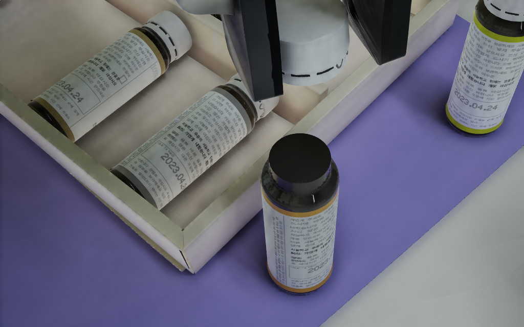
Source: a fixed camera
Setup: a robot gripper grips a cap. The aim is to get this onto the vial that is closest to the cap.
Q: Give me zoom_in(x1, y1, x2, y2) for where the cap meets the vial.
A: zoom_in(160, 0, 440, 280)
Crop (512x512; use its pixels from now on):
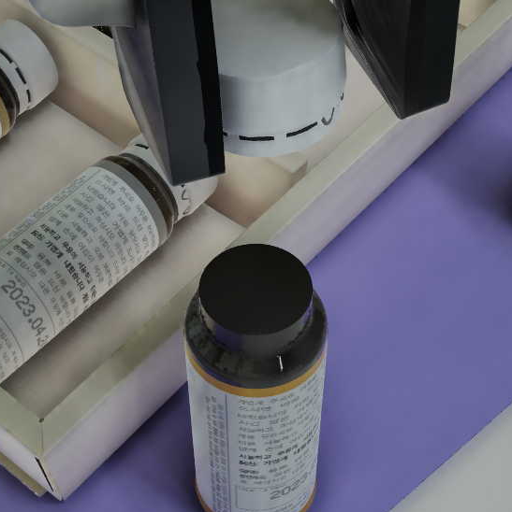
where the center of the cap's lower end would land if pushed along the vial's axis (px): [264, 263]
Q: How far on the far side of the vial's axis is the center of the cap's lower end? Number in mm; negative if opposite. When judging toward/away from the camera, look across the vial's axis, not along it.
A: +4.9
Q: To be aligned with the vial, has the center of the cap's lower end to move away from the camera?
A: no
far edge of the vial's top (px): [256, 242]
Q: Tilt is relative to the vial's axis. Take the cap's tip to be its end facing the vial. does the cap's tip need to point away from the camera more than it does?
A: yes
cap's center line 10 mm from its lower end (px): [261, 48]
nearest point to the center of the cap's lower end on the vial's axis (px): [256, 133]
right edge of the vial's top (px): [313, 288]
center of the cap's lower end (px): [266, 107]
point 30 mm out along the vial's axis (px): [256, 161]
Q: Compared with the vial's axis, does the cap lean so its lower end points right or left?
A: right
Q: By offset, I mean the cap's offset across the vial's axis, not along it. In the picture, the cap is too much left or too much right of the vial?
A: Too much right
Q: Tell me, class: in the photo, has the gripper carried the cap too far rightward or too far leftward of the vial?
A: It has carried it too far rightward.
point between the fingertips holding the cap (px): [275, 103]
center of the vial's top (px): [255, 287]
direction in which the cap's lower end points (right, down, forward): [0.11, 0.66, 0.74]
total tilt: 7°
